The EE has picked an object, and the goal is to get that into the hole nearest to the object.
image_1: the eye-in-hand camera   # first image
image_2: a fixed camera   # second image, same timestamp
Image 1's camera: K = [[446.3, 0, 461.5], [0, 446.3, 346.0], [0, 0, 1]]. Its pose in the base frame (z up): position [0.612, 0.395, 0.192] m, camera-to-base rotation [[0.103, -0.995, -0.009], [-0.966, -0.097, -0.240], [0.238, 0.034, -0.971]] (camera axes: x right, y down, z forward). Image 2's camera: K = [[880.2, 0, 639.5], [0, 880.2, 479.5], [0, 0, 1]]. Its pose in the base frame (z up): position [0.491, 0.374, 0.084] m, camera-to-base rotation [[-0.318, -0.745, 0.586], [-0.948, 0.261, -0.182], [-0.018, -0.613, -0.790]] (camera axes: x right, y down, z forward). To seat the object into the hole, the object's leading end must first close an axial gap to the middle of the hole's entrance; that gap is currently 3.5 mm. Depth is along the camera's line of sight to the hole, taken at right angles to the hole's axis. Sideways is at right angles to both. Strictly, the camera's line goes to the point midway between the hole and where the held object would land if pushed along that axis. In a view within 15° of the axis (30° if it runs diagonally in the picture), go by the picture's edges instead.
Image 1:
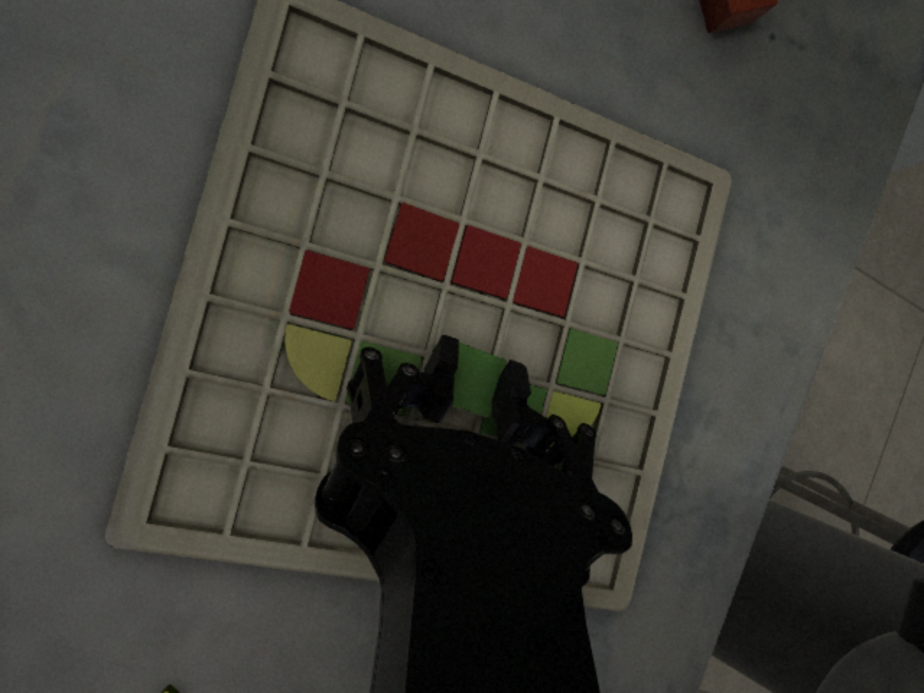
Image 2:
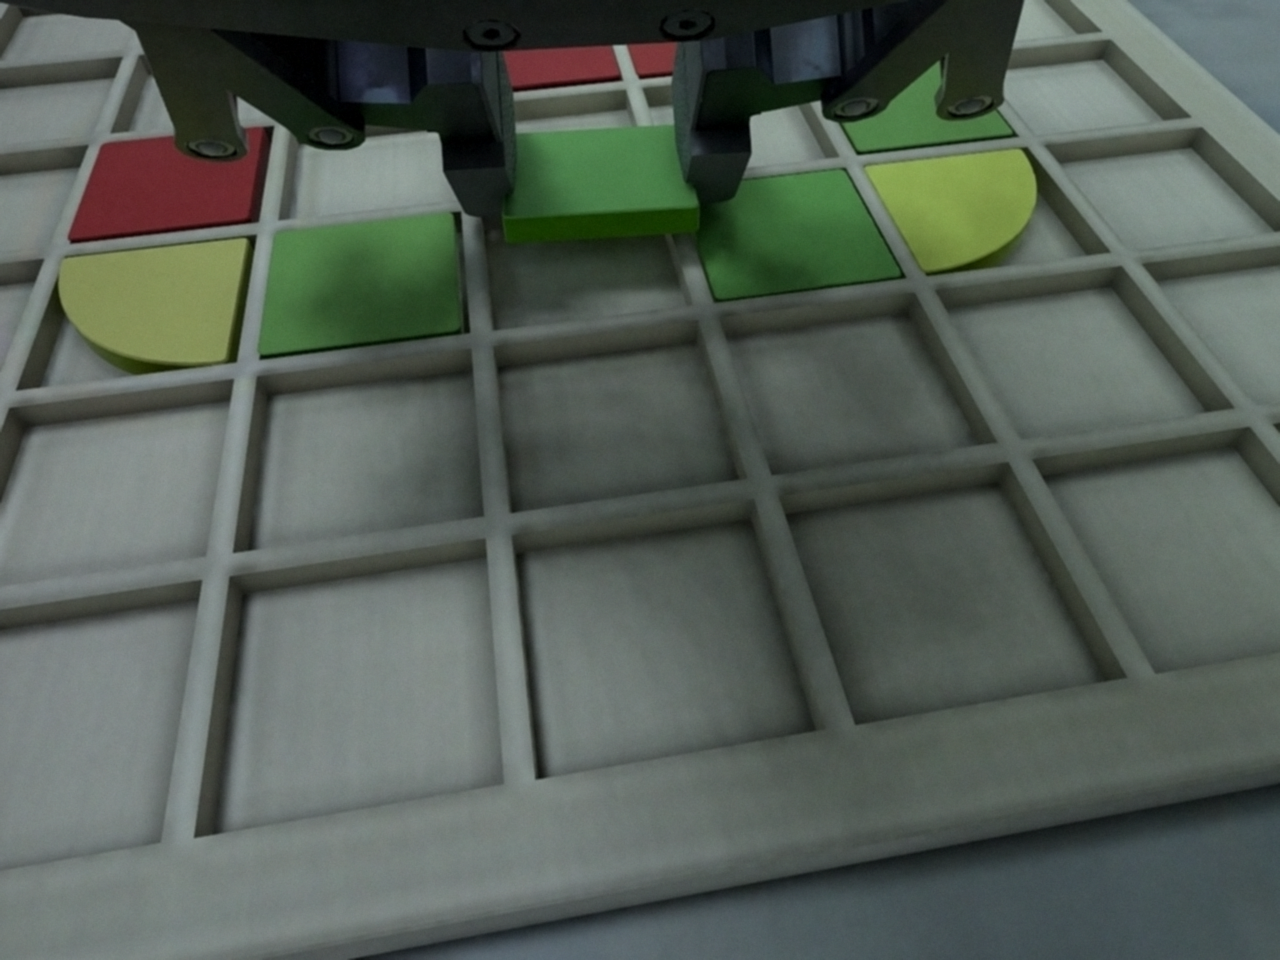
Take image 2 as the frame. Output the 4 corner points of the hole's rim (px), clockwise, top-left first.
(479, 209), (657, 188), (694, 305), (490, 331)

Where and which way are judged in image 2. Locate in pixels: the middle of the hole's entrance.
(580, 254)

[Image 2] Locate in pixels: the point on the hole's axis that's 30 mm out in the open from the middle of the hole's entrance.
(561, 36)

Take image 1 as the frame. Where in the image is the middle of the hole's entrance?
(452, 396)

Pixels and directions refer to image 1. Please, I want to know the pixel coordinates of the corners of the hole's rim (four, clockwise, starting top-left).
(430, 358), (488, 373), (473, 433), (414, 419)

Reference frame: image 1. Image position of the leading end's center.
(468, 379)

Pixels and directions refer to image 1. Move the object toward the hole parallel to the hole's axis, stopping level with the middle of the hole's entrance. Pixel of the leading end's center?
(466, 378)

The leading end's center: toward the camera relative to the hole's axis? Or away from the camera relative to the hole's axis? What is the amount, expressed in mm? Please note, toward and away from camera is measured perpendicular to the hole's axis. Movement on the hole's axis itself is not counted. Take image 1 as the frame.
Away, 1.9 mm

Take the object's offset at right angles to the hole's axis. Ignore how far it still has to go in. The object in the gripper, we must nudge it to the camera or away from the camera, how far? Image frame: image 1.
To the camera, 1.9 mm.

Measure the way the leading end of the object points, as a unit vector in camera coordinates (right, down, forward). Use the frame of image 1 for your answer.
[-0.28, 0.09, 0.96]

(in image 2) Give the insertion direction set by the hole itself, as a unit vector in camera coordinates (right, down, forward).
[0.02, 0.61, 0.79]

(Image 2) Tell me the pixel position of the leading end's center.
(599, 192)

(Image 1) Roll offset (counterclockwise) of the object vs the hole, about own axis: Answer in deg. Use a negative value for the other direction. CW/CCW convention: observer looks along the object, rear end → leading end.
-5

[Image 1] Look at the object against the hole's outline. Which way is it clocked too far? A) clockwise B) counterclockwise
A

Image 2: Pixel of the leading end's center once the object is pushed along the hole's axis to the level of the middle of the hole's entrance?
(600, 213)

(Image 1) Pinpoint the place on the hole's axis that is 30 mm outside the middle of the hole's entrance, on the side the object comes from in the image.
(470, 408)

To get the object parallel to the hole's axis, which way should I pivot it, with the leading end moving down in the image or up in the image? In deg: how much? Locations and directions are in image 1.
Up, 7°

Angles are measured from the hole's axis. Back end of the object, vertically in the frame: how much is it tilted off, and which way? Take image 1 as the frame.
7°, up
